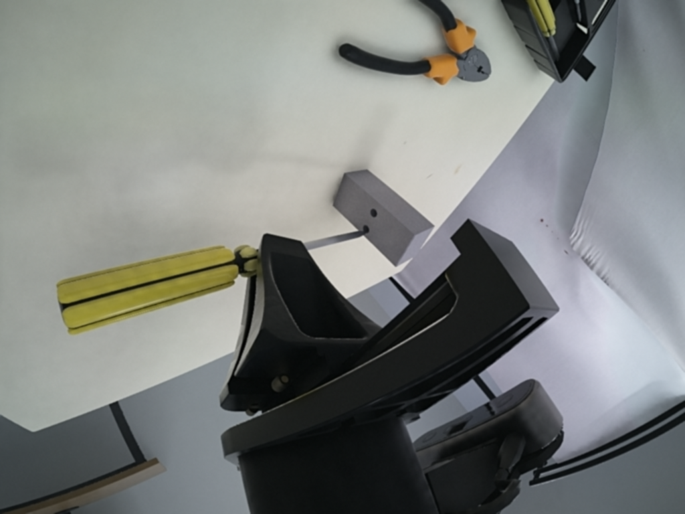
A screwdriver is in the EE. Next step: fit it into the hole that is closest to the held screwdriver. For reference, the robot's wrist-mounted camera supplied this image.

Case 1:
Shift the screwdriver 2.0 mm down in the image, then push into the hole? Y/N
No. That move goes the wrong way. Swing the screwdriver's tail end 4° down in the image and 13° farther from the camera, pivoting on its leading end. Move the screwdriver 2.0 mm up in the image. Then guide it straight in.
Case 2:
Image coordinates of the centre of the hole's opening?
(366, 229)
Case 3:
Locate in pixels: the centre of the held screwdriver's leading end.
(365, 232)
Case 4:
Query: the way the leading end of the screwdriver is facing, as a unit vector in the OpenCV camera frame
[0.59, -0.19, 0.78]
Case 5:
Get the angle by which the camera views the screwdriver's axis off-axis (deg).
33
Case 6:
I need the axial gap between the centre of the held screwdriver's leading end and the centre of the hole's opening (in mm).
1.7
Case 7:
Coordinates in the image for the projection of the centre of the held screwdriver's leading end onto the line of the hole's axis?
(364, 229)
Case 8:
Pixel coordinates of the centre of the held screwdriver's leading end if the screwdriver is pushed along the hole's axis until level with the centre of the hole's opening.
(366, 232)
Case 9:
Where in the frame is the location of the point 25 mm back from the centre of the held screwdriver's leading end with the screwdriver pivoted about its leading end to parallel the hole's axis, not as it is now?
(338, 242)
